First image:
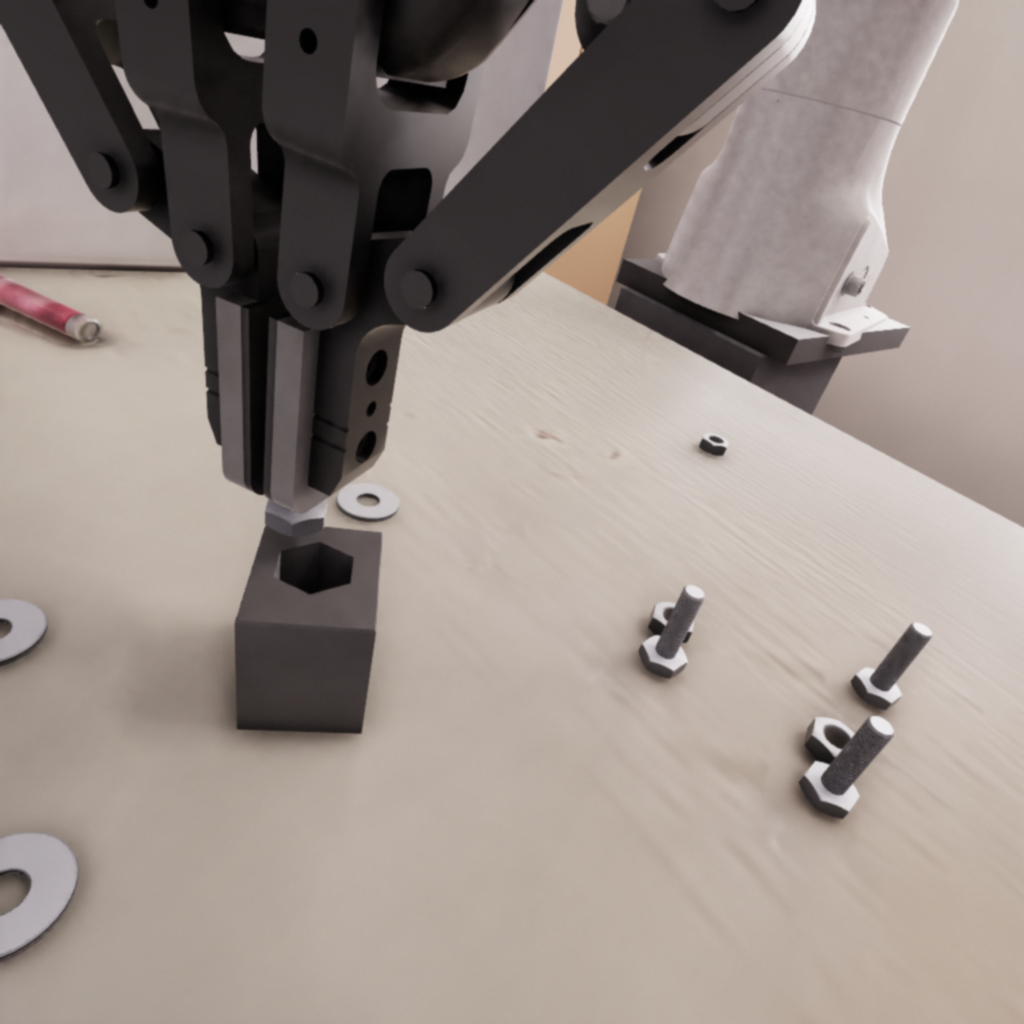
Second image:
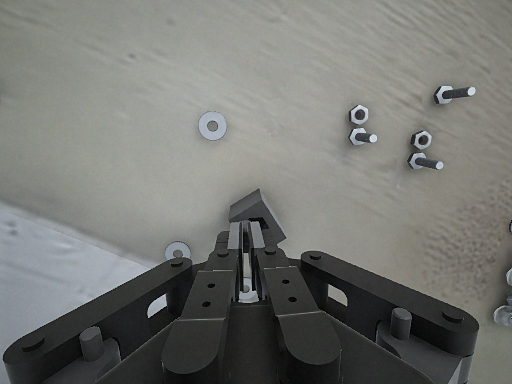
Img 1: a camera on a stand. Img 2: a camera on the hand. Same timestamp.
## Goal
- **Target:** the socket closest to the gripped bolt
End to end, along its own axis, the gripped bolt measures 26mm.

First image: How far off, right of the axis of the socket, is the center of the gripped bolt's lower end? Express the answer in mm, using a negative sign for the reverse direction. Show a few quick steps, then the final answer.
Leading end at [296, 519], socket at [315, 566]
Gap along the axis ≈ 7.5 mm
Pushed straight in, it lands at [295, 546]
Its miss has a component of 20.7 px left
Scale that way ≈ 4.87 px/mm
Offset = 20.7 / 4.87 = 4.3 mm
Final answer: -4.3

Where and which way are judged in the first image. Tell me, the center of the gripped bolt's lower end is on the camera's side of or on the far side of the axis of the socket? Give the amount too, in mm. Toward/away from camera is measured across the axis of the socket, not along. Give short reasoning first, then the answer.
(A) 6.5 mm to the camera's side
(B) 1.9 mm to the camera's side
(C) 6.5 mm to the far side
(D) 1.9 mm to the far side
The first image: leading end at [296, 519], socket at [315, 566]
The second image: leading end at [245, 229], socket at [256, 228]
Let g be the gap along the axis, d the offset away from the first image's camera, and s the offset to the right in the first image
s ≈ -4.3 mm
In the first image it looks 9.9 mm out along the axis: 0.76 g + 0.65 d + 0.01 s = 9.9
In the second image it looks -0.4 mm out along the axis: 0.37 g - 0.8 d - 0.47 s = -0.4
Solving: g = 7.5 mm, d = 6.5 mm
Final answer: C
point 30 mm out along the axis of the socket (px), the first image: [323, 444]
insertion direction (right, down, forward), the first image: [-0.22, 0.81, 0.55]
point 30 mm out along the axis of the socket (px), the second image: [258, 248]
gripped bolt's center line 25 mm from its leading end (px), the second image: [245, 247]
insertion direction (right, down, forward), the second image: [-0.05, -0.24, 0.97]
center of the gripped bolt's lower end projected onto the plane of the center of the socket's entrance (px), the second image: [244, 224]

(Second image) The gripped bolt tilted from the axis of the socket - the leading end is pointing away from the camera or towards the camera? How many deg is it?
towards, 1 deg
